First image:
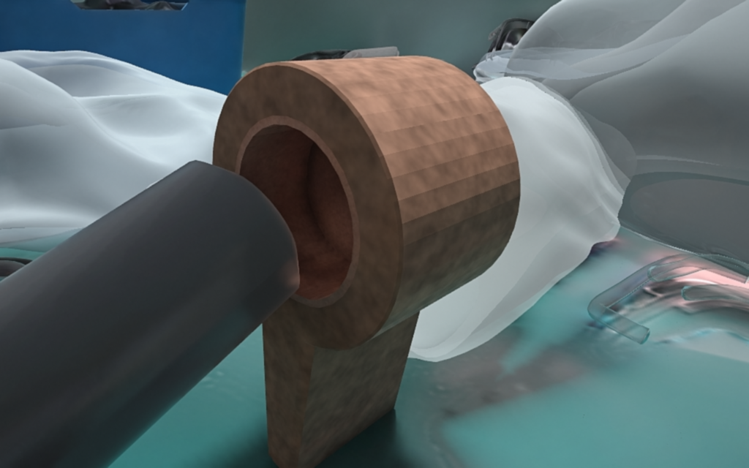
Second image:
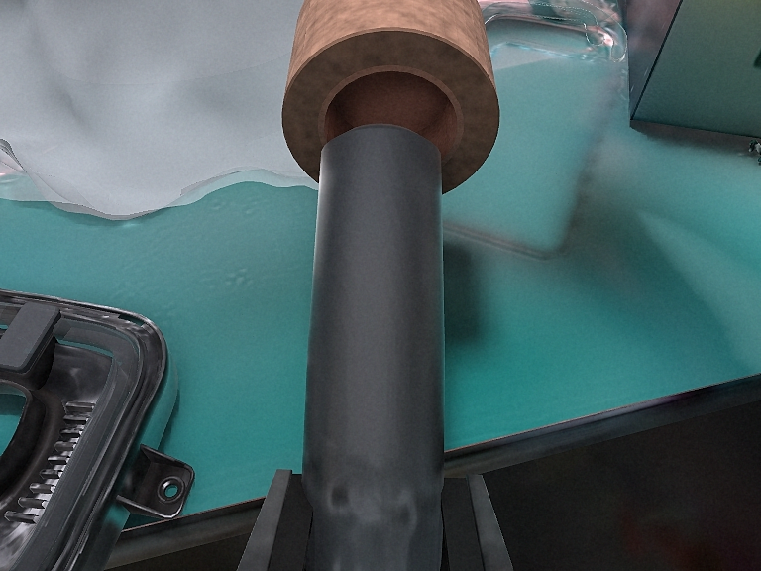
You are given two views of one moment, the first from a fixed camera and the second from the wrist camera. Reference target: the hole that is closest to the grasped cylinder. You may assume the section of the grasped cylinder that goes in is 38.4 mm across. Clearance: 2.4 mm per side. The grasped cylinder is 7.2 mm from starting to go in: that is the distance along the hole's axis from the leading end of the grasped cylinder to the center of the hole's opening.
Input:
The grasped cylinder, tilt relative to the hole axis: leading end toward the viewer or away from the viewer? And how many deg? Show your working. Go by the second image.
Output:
If it were straight, the grasped cylinder would be seen about 40° from end-on
It's seen about 63° from end-on
Its rear end leans 63 - 40 = 23° away from the viewer, so its leading end points toward the viewer
So: 23 degrees toward
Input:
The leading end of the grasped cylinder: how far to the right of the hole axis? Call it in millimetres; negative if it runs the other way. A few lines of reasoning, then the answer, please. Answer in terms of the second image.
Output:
Leading end at [381, 143], hole at [390, 130]
Gap along the axis ≈ 7.2 mm
Pushed straight in, it lands at [381, 129]
Its miss has a component of 8.8 px to the left
Scale that way ≈ 3.06 px/mm
Offset = 8.8 / 3.06 = 2.9 mm
So: -2.9
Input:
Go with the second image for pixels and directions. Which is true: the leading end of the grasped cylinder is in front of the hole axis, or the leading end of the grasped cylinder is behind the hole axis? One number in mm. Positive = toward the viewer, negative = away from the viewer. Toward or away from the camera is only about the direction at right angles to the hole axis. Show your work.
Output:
The second image: leading end at [381, 143], hole at [390, 130]
The first image: leading end at [258, 217], hole at [290, 215]
Let g be the gap along the axis, d the offset away from the second image's camera, and s the offset to the right in the second image
s ≈ -2.9 mm
In the second image it looks 4.1 mm out along the axis: 0.62 g + 0.78 d + 0.01 s = 4.1
In the first image it looks -1.6 mm across the axis (down is positive): 0.91 d + 0.42 s = -1.6
Solving: g = 7.2 mm, d = -0.4 mm
So: 0.4
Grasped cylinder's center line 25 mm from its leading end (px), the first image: [169, 286]
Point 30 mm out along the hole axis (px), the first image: [173, 250]
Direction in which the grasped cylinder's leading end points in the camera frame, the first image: [0.65, -0.60, 0.47]
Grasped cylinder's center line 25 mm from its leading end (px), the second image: [379, 217]
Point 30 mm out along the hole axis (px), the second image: [390, 195]
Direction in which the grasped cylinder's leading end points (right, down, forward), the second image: [0.03, -0.97, 0.24]
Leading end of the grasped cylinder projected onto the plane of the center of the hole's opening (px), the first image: [282, 210]
